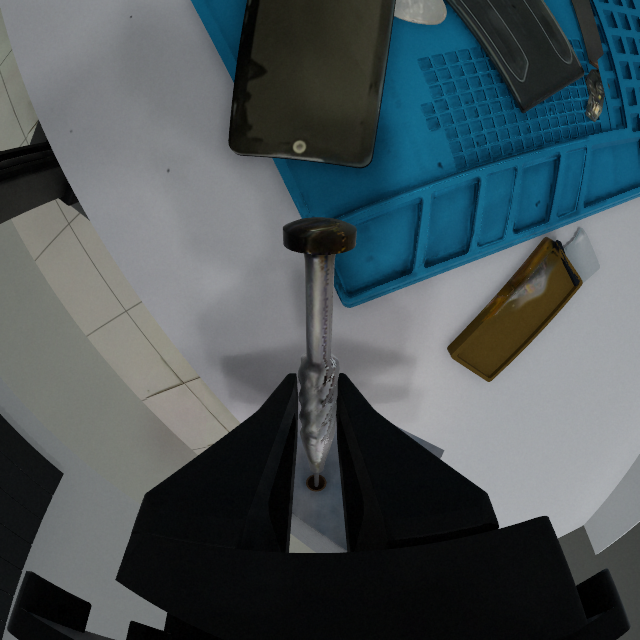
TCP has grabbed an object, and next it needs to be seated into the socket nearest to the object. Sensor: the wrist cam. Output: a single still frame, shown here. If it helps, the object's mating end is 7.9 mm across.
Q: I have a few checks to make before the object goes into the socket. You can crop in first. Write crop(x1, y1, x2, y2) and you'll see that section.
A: crop(290, 420, 390, 520)
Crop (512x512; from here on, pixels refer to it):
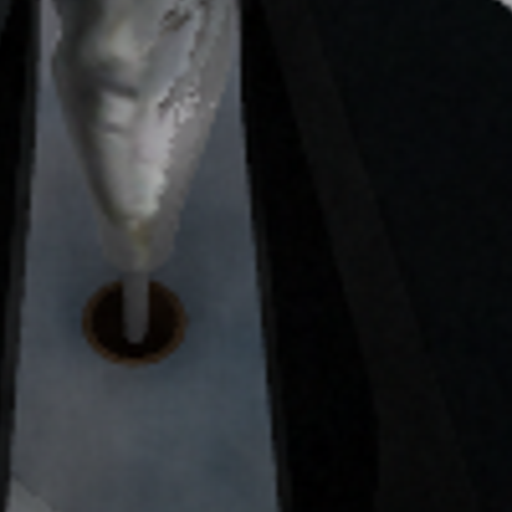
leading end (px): (135, 333)
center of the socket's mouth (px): (134, 321)
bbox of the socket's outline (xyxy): [91, 285, 177, 358]
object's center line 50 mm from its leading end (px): (137, 30)
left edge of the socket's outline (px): (91, 321)
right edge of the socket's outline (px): (177, 321)
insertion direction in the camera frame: [-0.01, 0.85, 0.53]
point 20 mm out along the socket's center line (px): (134, 219)
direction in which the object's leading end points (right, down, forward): [-0.01, 0.85, 0.53]
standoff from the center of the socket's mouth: 0.7 mm
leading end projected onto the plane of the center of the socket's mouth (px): (135, 337)

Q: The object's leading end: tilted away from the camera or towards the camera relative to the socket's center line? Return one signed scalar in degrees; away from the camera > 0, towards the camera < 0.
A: 0
